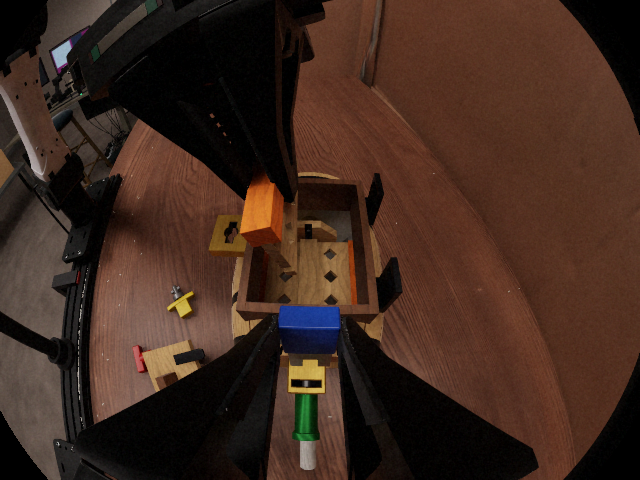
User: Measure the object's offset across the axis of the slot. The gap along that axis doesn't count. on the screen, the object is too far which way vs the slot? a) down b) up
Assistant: b

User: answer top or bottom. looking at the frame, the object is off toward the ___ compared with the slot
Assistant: top

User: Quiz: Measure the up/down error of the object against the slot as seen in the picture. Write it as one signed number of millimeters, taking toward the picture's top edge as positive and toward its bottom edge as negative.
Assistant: +9.7 mm

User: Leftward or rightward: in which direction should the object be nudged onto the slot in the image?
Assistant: Leftward

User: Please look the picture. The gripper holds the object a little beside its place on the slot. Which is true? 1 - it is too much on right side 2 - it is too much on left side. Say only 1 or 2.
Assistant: 1

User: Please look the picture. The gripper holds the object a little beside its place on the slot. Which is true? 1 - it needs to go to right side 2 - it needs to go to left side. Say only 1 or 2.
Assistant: 2

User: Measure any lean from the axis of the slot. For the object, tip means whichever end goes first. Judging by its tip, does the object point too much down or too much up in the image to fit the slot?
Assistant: down

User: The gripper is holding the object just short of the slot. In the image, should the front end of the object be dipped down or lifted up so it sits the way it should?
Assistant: up
